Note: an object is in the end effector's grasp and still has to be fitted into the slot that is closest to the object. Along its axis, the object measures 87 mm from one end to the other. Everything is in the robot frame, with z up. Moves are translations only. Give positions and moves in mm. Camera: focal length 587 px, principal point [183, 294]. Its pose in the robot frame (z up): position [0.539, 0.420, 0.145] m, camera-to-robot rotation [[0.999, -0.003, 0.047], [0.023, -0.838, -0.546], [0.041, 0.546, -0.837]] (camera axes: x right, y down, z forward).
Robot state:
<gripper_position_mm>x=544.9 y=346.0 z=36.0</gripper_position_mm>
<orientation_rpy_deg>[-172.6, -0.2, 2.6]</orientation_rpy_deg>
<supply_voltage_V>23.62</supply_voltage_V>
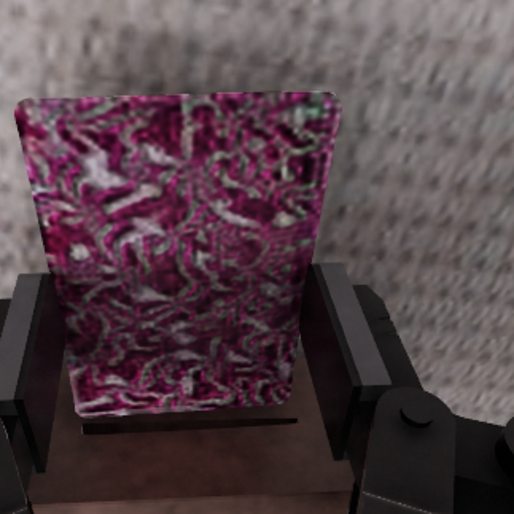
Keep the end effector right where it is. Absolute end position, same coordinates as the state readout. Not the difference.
x=544.9 y=346.0 z=36.0
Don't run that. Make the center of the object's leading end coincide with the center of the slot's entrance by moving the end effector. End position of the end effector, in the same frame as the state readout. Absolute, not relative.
x=547.2 y=340.2 z=36.0
